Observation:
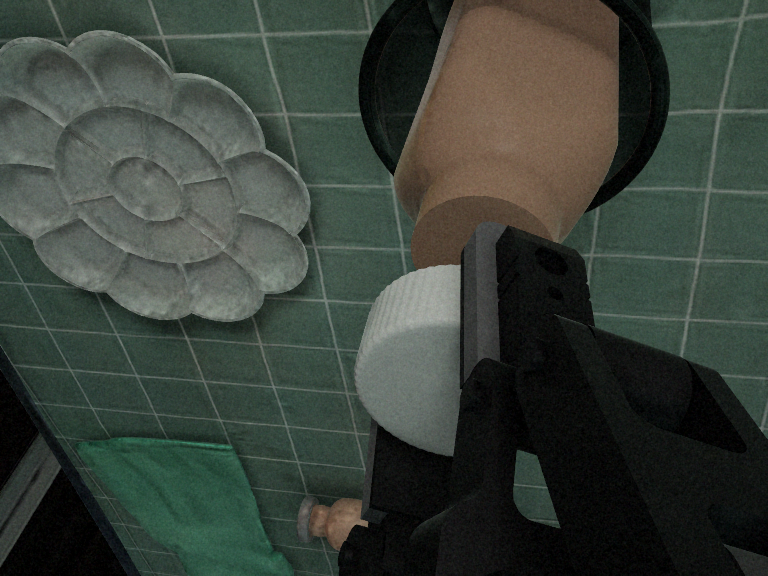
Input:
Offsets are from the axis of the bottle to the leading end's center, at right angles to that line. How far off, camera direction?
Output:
2.1 mm too close to the camera.
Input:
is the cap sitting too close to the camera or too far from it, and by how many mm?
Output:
too close to the camera, 2.1 mm
